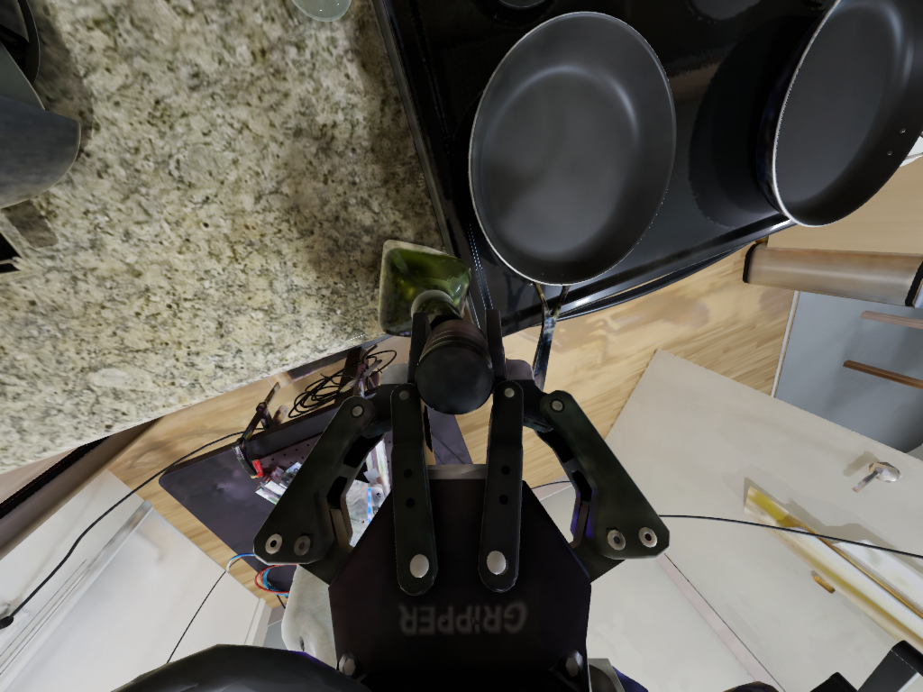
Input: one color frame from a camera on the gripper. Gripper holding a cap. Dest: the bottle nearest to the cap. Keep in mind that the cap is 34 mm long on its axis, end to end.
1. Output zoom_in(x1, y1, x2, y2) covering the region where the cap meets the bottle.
zoom_in(410, 290, 520, 400)
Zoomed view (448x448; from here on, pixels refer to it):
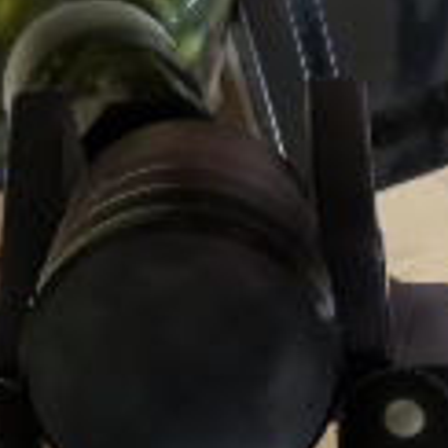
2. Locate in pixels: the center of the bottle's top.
(152, 180)
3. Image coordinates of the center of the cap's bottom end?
(191, 241)
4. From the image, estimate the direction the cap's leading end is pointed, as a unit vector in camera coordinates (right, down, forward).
[0.01, -0.36, 0.93]
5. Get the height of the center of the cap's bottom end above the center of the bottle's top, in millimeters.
23 mm
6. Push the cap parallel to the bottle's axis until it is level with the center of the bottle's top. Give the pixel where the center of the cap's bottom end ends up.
(152, 179)
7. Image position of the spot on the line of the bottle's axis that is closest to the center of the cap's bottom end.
(191, 242)
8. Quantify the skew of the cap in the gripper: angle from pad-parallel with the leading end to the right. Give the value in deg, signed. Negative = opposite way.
0
